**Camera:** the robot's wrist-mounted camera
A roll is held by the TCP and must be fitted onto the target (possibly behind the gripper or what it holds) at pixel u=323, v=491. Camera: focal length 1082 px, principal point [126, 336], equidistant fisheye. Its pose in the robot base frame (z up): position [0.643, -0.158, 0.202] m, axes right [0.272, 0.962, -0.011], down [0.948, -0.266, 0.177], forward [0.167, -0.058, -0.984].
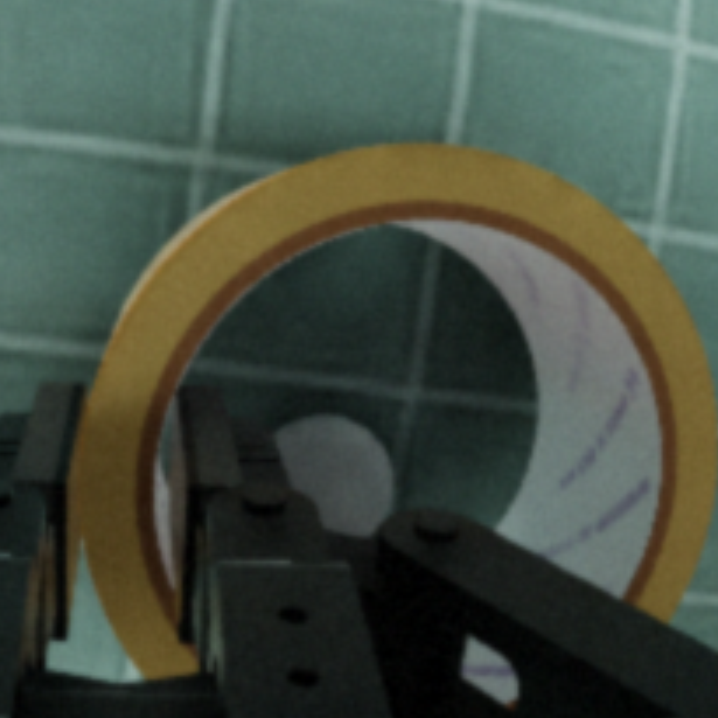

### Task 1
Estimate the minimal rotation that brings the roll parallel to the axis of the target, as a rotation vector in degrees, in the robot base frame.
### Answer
[0, 4, 0]

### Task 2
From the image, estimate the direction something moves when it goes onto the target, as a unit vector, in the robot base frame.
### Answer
[0.00, 0.00, -1.00]

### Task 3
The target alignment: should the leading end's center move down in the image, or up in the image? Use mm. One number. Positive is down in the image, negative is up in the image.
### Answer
+15

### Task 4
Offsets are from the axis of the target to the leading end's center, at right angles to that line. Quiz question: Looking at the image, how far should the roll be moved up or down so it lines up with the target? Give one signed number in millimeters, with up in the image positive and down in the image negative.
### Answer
-15 mm

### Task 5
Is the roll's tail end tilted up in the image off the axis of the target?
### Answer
Yes

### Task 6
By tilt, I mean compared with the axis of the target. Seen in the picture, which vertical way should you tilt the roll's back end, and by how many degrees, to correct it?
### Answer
Down, 4°

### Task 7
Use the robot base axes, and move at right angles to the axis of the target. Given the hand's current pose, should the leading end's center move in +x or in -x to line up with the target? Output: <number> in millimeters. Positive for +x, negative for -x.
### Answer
+14

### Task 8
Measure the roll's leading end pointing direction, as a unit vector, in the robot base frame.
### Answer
[0.07, 0.00, -1.00]
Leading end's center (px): [352, 418]
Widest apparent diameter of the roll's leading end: 499 px
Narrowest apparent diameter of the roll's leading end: 479 px
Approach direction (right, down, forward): [0.01, -0.18, 0.98]
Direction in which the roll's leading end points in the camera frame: [0.03, -0.11, 0.99]
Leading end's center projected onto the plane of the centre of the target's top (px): [349, 414]
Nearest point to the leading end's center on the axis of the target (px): [326, 497]
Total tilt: 4°
